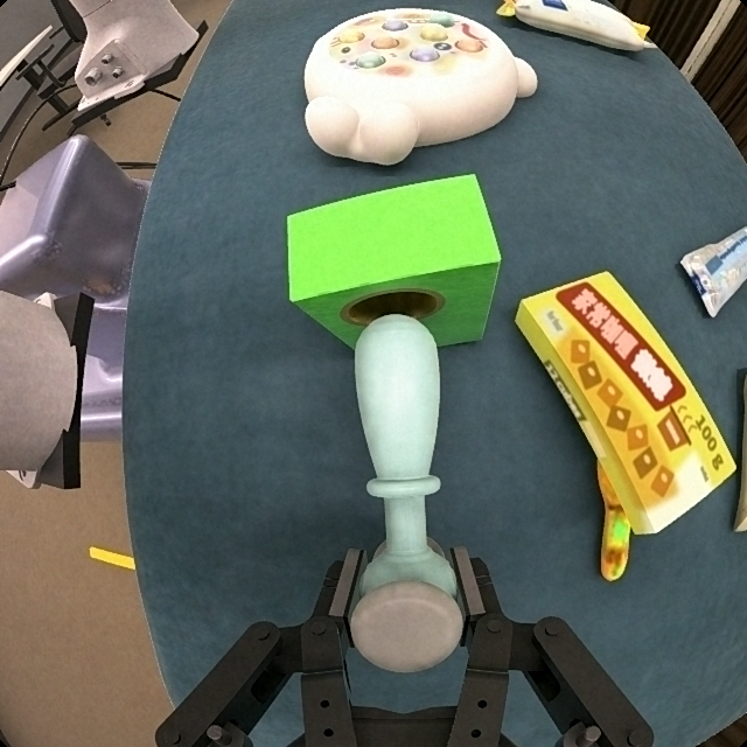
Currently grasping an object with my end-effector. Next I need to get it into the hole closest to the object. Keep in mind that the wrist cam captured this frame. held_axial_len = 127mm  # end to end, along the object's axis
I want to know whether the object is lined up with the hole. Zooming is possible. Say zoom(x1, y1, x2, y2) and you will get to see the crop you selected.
zoom(240, 240, 610, 610)
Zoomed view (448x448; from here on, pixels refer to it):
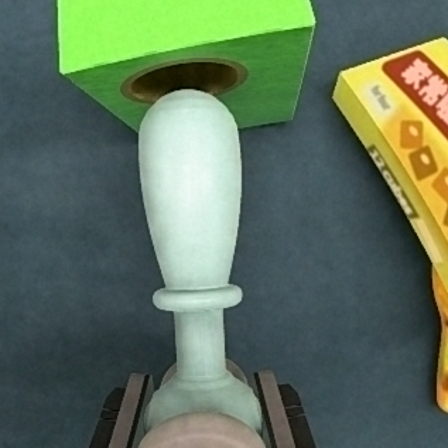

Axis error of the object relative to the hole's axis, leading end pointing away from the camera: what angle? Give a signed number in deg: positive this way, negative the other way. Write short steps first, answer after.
If it were straight, the object would be seen about 71° from end-on
It's seen about 70° from end-on
Its tail end leans 71 - 70 = 1° towards the camera, so its leading end points away from the camera
=> 1

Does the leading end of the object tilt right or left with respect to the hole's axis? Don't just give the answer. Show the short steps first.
Leading end at (185,91)
50 mm back along its center line: (194,246)
If it were straight, that would be at (205,245)
The difference has a component of 11.3 px left
At about 3.24 px/mm, that's 11.3 / 3.24 = 3.5 mm
Its tail end leans asin(3.5 / 50) = 4° that way, so its leading end points right
=> Right

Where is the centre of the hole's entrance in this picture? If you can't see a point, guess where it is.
(184,83)

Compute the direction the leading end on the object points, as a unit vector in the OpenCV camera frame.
[-0.05, -0.98, 0.20]

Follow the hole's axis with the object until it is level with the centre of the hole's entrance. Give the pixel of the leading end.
(184,84)
